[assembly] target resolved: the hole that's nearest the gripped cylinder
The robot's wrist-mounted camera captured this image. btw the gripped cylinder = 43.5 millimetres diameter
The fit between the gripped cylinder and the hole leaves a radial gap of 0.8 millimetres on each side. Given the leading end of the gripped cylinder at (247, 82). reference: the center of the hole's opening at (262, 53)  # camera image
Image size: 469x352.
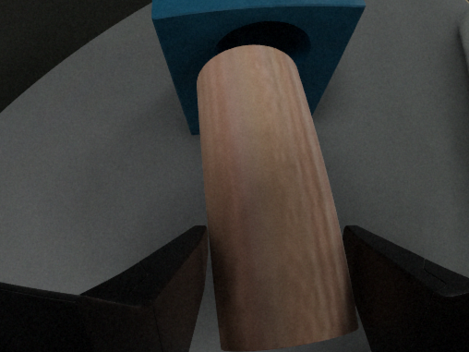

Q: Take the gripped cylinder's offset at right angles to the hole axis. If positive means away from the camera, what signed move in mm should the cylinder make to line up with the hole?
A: +2.8 mm
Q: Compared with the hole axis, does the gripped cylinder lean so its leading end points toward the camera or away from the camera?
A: away
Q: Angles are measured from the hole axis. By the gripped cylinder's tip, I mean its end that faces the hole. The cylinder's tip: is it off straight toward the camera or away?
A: Away, by 11°.
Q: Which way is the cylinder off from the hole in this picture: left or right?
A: left
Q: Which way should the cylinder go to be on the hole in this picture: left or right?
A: right
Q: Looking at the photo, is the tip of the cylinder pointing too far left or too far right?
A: It's pointing too far left.
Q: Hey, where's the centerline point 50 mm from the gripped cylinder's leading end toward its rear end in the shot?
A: (266, 189)
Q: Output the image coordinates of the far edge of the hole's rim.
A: (265, 77)
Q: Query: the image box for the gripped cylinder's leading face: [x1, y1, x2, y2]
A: [196, 44, 297, 112]
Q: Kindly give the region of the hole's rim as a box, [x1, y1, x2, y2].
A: [212, 21, 311, 78]
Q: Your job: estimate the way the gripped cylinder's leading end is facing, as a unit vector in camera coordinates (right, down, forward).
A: [-0.12, -0.91, 0.40]
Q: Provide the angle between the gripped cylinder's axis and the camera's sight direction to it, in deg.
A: 49°
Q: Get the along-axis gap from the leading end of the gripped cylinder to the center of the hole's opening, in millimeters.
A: 15.7 mm
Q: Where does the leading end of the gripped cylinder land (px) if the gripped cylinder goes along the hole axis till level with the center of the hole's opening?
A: (243, 53)
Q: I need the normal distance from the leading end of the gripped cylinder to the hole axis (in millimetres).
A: 9.0 mm
